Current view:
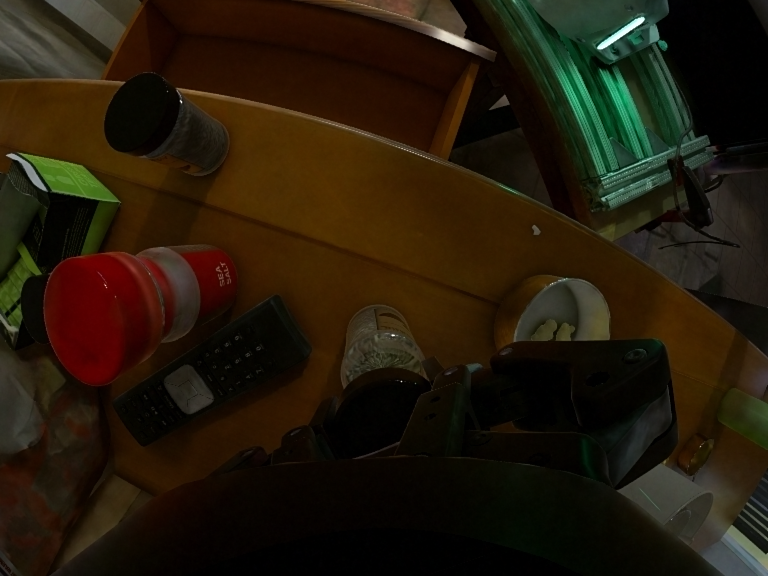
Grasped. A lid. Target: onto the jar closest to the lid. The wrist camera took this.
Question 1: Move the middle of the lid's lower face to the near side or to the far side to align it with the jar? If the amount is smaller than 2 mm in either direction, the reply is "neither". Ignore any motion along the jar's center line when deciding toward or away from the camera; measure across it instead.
near side
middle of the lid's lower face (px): (389, 415)
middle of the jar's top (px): (384, 375)
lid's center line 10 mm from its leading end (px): (390, 427)
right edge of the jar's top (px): (427, 368)
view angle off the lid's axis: 30 deg
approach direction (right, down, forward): [-0.06, -0.15, 0.99]
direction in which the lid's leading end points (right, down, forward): [-0.05, -0.14, 0.99]
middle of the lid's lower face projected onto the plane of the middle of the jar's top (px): (384, 383)
